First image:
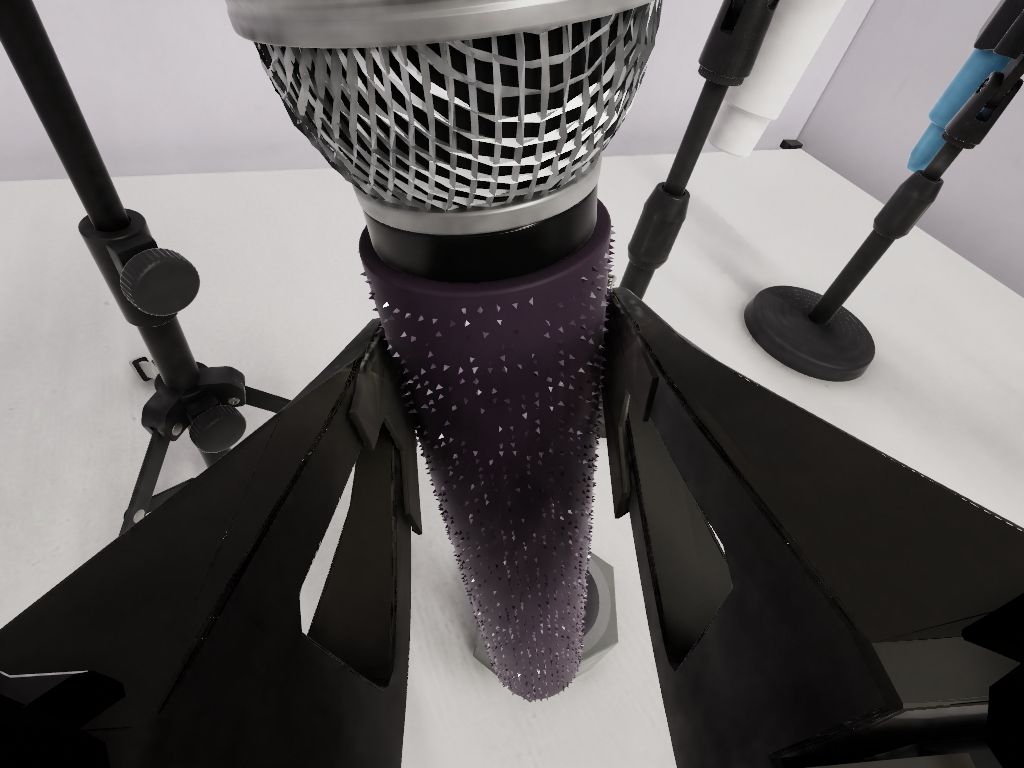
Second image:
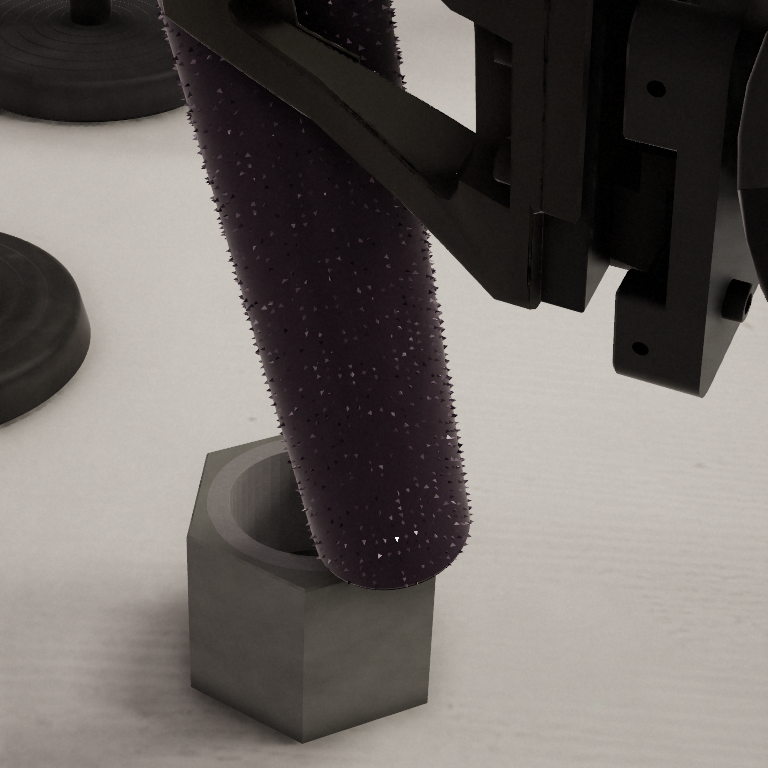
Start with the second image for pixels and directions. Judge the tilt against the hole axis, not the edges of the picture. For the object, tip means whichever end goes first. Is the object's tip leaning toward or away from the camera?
It's leaning away from the camera.
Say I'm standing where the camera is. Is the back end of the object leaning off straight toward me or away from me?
Toward
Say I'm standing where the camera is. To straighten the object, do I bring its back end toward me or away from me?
Away
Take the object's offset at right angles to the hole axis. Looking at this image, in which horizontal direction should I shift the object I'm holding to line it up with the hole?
To the left.
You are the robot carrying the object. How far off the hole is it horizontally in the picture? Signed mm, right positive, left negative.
+17 mm
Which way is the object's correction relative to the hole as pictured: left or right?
Left
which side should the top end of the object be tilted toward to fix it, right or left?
right
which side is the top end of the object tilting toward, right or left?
left
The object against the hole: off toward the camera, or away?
toward the camera
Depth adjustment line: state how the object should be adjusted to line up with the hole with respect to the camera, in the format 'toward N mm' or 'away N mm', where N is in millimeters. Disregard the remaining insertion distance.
away 21 mm
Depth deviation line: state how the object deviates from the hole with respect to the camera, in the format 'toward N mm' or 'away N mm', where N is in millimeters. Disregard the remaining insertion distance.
toward 21 mm
